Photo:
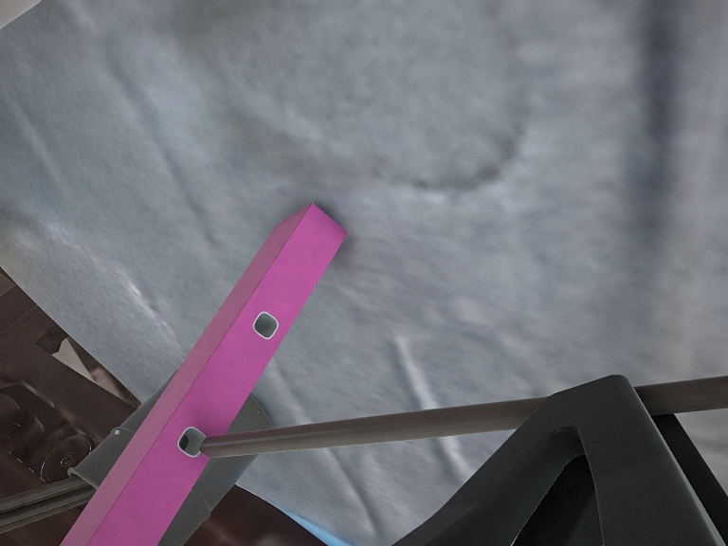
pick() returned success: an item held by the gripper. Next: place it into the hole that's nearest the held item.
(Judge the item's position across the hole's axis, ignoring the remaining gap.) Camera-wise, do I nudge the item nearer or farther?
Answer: nearer
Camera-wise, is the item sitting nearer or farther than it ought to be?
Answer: farther
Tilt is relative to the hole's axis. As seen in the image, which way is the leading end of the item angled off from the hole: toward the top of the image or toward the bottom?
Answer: bottom
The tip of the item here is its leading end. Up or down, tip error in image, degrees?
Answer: Down 2°
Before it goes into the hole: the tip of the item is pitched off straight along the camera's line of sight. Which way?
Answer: Toward the lens
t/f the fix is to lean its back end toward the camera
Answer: true
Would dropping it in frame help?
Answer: No
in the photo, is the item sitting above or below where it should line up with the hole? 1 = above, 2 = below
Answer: 2
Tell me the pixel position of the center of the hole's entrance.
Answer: (192, 441)
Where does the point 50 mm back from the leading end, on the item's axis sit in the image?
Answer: (298, 437)
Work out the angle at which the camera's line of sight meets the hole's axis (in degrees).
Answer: 18 degrees
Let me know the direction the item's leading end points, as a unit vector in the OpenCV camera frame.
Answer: [-0.63, 0.22, 0.75]
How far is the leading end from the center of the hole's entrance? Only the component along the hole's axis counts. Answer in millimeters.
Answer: 3.4 mm
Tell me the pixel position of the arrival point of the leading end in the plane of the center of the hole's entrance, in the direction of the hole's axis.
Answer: (204, 447)
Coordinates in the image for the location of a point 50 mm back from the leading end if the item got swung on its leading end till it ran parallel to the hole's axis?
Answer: (273, 445)
